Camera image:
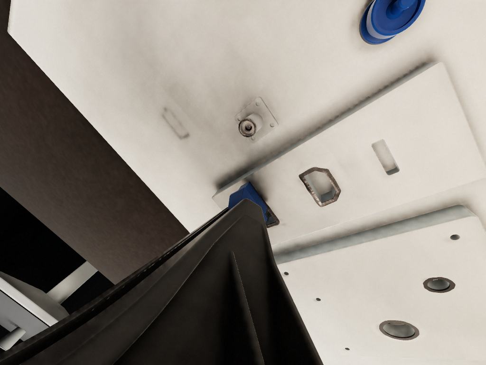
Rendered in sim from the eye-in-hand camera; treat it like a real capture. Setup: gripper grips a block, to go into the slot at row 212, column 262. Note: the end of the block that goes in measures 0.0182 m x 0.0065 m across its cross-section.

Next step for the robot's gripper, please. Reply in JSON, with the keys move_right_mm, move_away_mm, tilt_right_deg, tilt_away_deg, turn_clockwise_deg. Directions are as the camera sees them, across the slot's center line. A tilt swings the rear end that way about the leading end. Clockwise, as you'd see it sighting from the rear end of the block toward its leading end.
{"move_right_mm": 8.0, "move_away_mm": 10.3, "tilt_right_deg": 1, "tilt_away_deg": 0, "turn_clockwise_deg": -1}
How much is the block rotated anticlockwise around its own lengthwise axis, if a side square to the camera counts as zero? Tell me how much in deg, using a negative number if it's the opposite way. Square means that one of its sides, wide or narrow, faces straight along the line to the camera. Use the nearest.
-31
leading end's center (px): (254, 196)
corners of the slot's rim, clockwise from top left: (248, 202), (258, 197), (276, 221), (266, 225)
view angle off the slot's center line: 39 degrees
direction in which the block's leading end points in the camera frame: [0.32, -0.45, 0.83]
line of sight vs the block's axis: 35 degrees
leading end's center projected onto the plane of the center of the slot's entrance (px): (255, 193)
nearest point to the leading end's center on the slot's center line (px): (261, 214)
